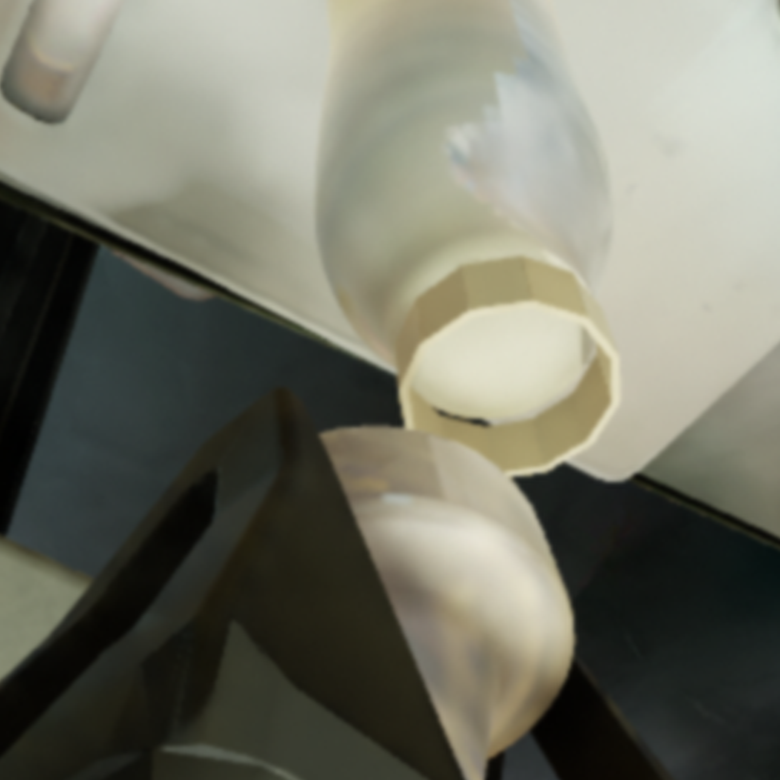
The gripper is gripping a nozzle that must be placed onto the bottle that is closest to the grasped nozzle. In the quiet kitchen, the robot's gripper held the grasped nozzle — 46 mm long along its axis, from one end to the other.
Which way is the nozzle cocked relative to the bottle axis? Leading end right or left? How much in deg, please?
left, 3 degrees
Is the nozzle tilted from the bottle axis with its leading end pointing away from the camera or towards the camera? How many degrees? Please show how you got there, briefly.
If it were straight, the nozzle would be seen about 47° from end-on
It's seen about 38° from end-on
Its rear end leans 47 - 38 = 9° towards the camera, so its leading end points away from the camera
=> away, 9 degrees
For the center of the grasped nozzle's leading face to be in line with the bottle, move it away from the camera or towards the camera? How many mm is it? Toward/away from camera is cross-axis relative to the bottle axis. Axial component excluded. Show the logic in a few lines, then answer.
Leading end at [374, 567], bottle at [510, 396]
Gap along the axis ≈ 51.9 mm
Pushed straight on, it lands at [363, 333]
Its miss has a component of 82.2 px towards the camera
Scale that way ≈ 4.76 px/mm
Offset = 82.2 / 4.76 = 17.3 mm
=> away, 17.3 mm
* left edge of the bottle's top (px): [400, 411]
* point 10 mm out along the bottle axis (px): [518, 433]
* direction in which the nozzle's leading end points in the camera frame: [-0.09, -0.52, 0.85]
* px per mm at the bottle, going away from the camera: 4.5
